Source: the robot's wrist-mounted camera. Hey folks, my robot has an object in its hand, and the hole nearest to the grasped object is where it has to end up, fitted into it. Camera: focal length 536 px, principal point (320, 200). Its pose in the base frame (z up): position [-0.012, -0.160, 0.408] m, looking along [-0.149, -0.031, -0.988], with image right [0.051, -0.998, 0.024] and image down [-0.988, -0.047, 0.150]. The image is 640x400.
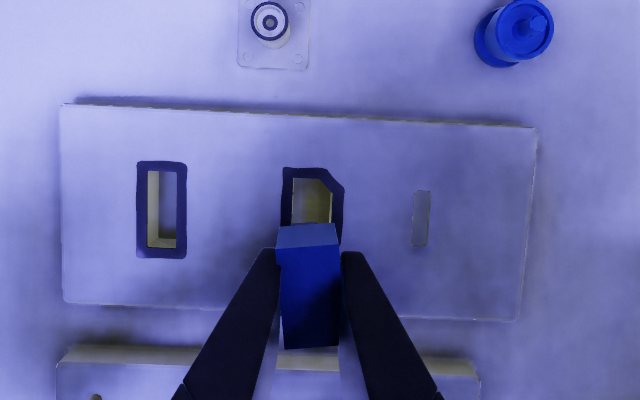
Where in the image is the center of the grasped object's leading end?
(309, 255)
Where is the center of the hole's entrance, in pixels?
(311, 215)
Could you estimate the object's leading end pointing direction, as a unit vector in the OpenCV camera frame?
[-0.03, -0.21, 0.98]
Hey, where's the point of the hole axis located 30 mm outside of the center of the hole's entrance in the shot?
(312, 243)
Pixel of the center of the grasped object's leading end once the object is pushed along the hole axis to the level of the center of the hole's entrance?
(309, 249)
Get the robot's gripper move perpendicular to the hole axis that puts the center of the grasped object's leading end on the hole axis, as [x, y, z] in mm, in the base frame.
[8.7, 0.0, 0.0]
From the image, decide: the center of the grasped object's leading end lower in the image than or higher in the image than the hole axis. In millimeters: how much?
8.7 mm lower
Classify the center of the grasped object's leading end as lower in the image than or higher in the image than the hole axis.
Lower
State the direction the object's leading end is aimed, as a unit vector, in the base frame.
[0.06, 0.01, -1.00]
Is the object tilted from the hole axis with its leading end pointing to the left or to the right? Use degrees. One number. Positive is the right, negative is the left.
0
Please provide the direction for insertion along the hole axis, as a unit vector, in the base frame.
[0.00, 0.00, -1.00]
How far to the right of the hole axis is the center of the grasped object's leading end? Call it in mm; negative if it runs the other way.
-0.5
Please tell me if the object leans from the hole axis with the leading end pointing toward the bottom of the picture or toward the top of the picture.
Up
